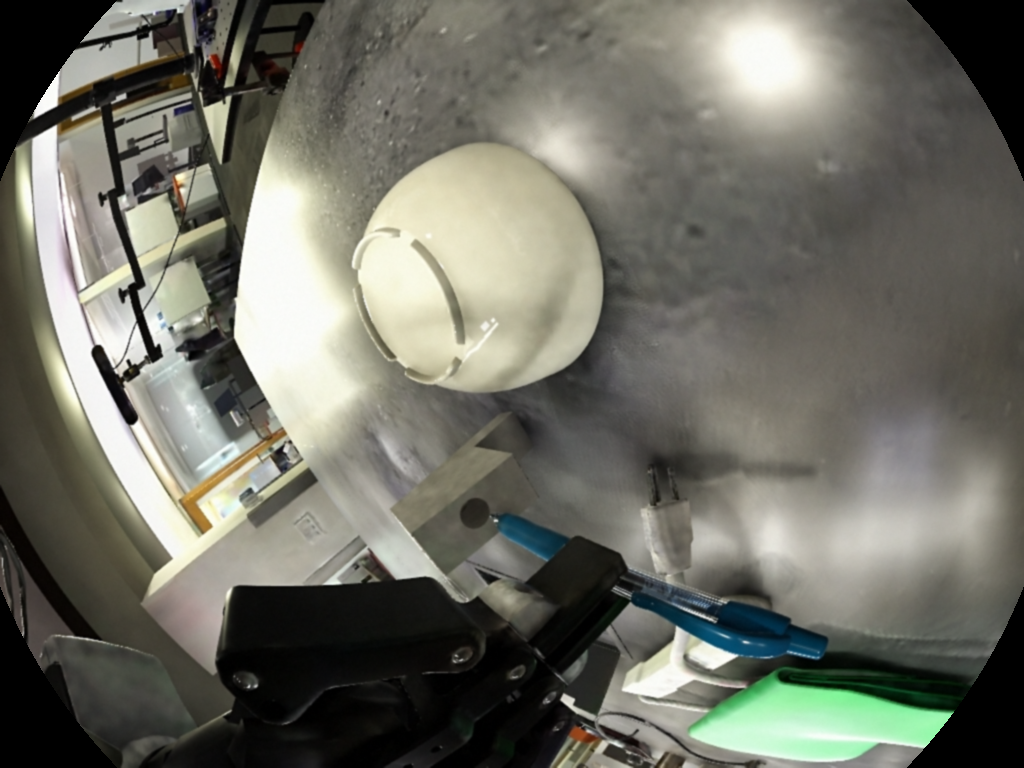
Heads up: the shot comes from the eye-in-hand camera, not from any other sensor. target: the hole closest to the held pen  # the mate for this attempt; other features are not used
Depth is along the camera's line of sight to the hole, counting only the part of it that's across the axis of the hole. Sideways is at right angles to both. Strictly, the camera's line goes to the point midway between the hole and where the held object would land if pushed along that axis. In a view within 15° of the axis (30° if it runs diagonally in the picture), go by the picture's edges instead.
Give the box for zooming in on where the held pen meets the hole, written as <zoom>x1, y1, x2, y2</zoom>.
<zoom>450, 460, 550, 560</zoom>
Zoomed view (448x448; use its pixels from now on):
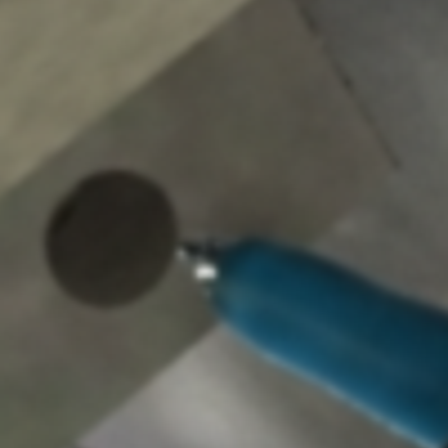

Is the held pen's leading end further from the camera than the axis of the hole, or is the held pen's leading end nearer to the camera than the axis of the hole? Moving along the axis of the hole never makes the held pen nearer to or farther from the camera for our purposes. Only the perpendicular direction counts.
further

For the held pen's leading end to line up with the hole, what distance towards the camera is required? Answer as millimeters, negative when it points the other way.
5.5

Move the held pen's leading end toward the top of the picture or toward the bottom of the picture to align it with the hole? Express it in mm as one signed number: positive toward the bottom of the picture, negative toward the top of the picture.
2.9

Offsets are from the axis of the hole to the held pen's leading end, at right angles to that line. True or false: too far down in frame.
False

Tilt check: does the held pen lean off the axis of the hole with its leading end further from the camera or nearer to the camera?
nearer

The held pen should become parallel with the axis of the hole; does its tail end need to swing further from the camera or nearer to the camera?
nearer

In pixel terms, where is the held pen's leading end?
[188, 249]

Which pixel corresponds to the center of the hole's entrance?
[112, 239]

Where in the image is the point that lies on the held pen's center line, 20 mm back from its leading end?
[297, 306]

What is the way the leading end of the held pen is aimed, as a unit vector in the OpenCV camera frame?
[-0.55, 0.01, 0.84]

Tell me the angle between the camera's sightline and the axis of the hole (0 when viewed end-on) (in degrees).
27

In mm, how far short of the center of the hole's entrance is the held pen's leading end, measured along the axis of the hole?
5.2 mm

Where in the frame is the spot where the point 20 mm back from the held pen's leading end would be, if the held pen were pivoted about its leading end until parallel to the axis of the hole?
[283, 297]

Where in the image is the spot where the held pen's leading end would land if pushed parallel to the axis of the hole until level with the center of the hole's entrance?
[166, 238]
